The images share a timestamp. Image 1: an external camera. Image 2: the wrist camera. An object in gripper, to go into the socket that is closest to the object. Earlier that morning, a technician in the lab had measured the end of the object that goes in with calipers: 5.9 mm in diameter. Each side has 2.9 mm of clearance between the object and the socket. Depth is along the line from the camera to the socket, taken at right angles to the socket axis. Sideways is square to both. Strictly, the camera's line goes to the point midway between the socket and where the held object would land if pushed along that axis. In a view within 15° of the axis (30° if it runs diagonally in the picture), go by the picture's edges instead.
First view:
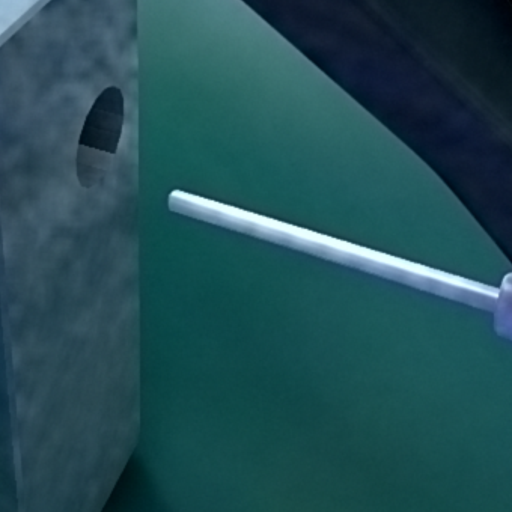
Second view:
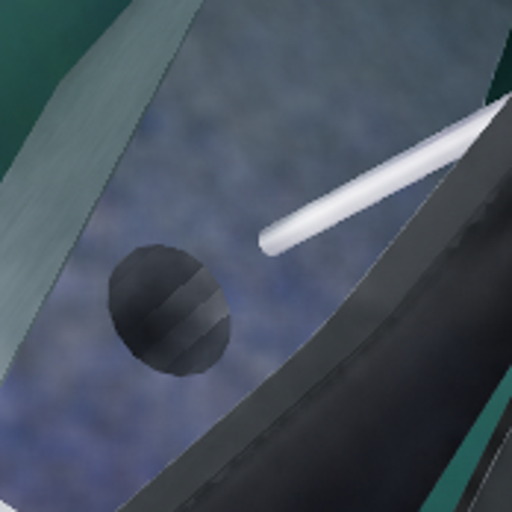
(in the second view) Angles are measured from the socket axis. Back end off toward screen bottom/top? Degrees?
Toward screen bottom, 8°

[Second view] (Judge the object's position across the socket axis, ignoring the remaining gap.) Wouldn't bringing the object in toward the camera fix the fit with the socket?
Yes

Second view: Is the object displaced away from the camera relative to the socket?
Yes
